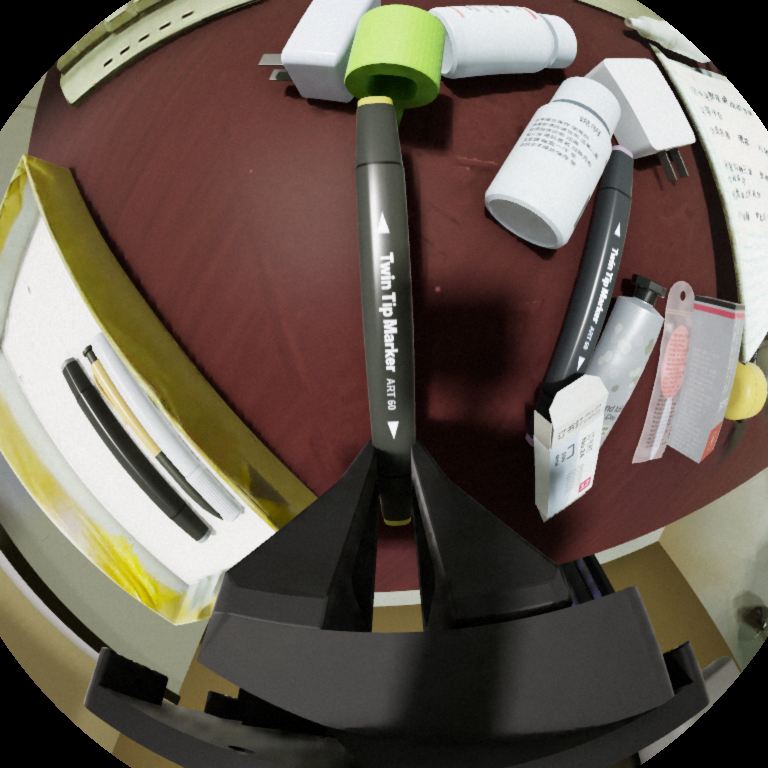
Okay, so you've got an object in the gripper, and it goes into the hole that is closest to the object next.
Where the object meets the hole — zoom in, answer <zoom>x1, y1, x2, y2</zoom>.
<zoom>280, 50, 490, 260</zoom>
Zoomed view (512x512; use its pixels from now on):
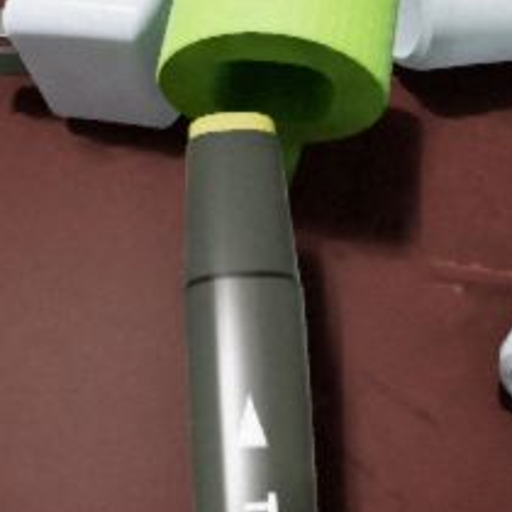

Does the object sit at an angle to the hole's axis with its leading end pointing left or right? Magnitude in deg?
left, 10°

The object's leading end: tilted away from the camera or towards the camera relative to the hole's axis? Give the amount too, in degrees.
away, 2°

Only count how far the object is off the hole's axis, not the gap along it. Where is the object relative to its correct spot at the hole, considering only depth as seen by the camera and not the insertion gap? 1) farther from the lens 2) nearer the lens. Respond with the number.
1

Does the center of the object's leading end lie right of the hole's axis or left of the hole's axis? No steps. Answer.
left

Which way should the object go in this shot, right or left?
It should go right.

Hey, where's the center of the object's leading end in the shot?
(232, 130)

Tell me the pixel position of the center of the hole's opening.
(271, 92)

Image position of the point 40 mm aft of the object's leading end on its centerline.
(249, 402)

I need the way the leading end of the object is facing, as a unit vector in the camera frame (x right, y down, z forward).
[-0.06, -0.95, -0.32]

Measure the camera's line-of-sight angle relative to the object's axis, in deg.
58°

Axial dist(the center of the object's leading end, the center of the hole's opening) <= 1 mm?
no

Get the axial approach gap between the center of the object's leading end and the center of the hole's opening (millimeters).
4.8 mm

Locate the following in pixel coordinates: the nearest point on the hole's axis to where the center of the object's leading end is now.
(266, 120)

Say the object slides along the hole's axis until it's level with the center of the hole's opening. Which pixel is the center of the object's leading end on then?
(237, 103)

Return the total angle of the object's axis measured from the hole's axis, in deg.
11°
